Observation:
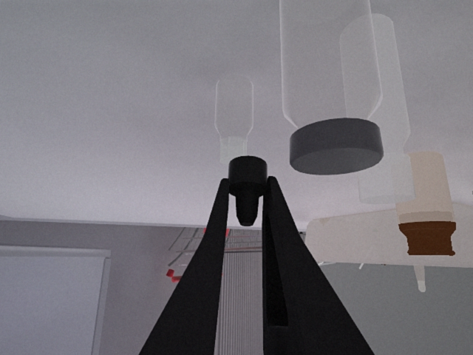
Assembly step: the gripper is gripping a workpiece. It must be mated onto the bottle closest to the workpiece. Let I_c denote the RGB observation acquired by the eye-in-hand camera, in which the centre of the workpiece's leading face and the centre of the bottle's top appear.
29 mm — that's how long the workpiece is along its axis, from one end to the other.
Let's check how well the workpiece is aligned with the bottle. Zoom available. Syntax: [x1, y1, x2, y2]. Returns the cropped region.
[180, 120, 320, 260]
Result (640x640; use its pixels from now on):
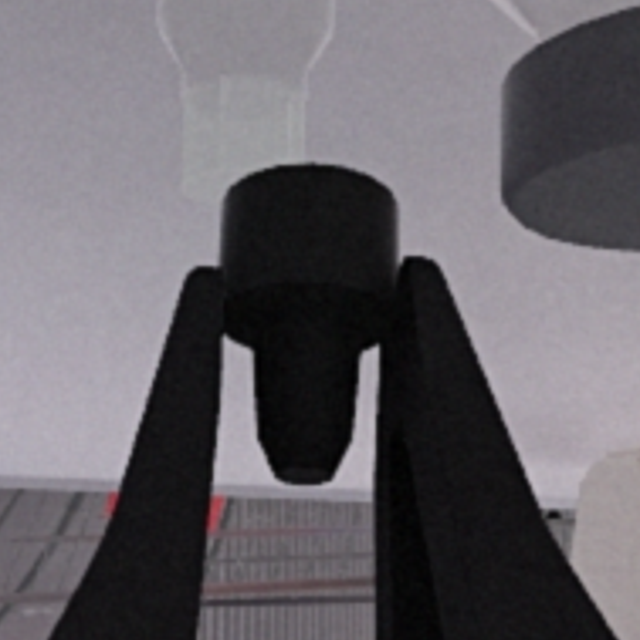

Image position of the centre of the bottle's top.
(243, 189)

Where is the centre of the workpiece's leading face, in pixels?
(309, 208)

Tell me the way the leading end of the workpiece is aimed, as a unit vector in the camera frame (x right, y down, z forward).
[0.02, -0.89, 0.46]

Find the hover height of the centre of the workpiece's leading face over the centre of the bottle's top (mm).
3.6 mm

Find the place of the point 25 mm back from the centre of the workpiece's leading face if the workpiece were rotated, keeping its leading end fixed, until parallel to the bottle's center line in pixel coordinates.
(307, 447)

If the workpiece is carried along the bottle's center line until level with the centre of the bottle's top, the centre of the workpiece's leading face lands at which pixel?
(309, 175)

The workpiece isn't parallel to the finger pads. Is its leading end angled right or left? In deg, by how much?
0°

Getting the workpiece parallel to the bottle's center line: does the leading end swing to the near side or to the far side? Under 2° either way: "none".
near side

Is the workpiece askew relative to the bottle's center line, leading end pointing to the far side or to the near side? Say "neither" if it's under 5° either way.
far side

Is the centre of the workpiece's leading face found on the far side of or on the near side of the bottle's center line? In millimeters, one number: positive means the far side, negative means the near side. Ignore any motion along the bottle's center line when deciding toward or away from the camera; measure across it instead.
-4.8

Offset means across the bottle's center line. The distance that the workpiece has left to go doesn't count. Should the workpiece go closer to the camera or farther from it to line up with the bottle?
Farther
